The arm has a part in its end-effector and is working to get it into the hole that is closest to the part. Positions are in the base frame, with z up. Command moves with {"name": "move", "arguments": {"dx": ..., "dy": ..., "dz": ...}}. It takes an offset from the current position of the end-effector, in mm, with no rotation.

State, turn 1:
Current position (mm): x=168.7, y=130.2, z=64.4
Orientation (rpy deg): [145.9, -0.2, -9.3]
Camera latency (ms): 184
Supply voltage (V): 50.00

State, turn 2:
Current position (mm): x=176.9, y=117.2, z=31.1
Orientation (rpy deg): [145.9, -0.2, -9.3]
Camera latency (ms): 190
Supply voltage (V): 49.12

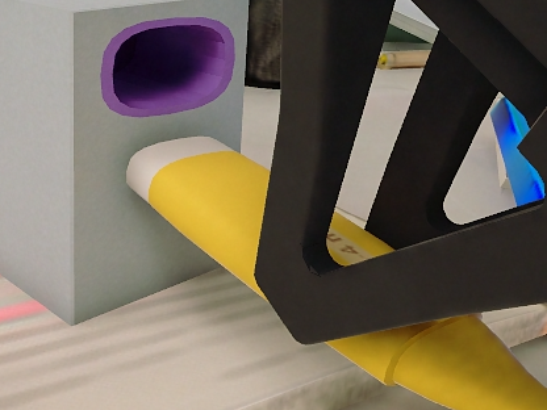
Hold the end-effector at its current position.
{"name": "move", "arguments": {"dx": 0.0, "dy": 0.0, "dz": 0.0}}
